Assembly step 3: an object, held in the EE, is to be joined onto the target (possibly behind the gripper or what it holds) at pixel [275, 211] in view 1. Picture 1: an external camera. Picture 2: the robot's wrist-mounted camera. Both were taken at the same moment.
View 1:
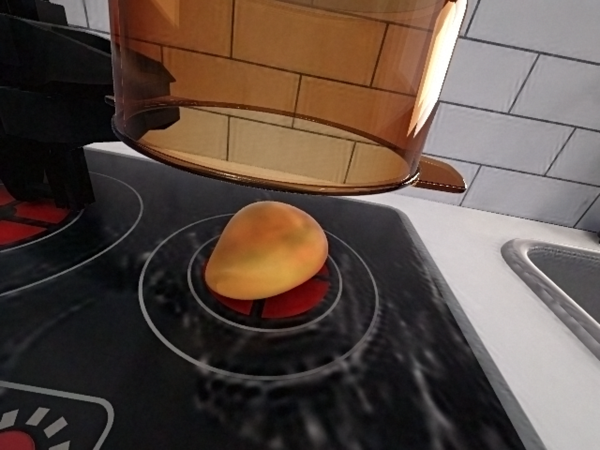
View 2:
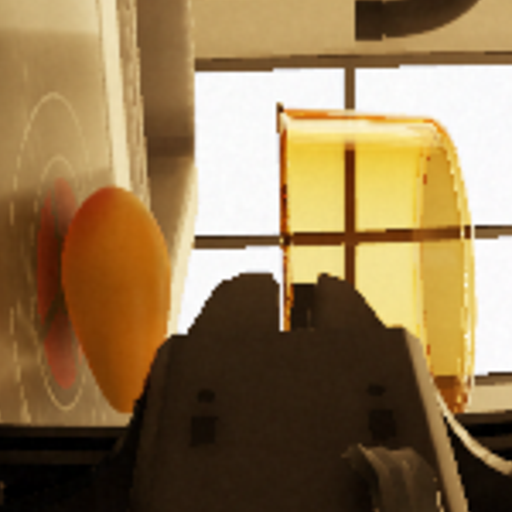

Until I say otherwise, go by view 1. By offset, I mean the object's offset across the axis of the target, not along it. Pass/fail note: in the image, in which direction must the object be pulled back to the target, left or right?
Right
